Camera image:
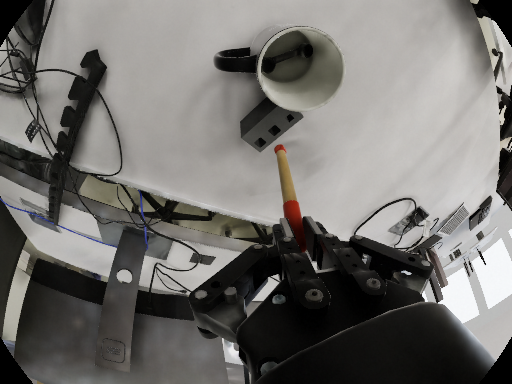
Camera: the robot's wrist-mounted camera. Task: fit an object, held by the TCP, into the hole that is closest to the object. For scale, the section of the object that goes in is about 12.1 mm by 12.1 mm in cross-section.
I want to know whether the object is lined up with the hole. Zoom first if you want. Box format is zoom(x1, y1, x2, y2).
zoom(230, 90, 330, 190)
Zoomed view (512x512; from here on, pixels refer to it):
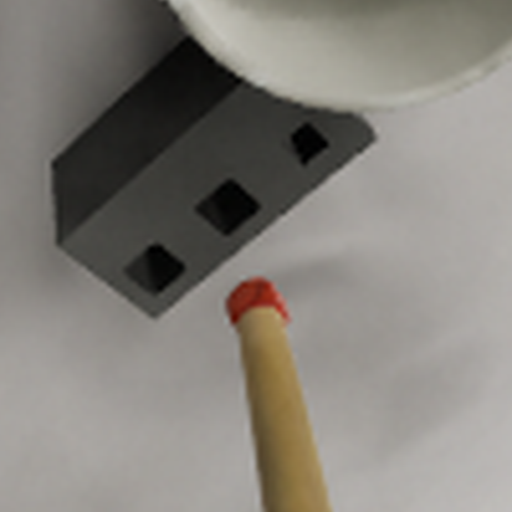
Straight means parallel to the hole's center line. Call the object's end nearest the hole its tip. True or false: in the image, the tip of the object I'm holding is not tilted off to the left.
True
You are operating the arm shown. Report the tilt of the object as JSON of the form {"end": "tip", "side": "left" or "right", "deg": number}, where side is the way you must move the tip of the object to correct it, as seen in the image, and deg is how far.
{"end": "tip", "side": "left", "deg": 3}
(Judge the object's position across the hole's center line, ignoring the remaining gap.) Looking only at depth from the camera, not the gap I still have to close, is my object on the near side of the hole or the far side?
It's on the far side.
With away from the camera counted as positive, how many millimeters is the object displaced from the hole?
7.7 mm
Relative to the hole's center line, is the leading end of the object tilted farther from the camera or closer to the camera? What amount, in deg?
closer, 1°
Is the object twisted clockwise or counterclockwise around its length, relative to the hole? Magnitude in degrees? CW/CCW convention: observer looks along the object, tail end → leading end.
Hard to tell from this view: somewhere between 28° clockwise and 3° counterclockwise. A closer look or another angle would help.
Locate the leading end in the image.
(254, 293)
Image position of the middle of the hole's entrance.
(228, 208)
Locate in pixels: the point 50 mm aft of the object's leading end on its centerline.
(284, 443)
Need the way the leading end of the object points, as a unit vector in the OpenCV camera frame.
[-0.04, -0.76, 0.64]
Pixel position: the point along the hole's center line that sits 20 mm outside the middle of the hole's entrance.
(241, 250)
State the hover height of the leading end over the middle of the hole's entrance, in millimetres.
27.8 mm
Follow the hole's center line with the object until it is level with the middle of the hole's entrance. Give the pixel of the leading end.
(235, 232)
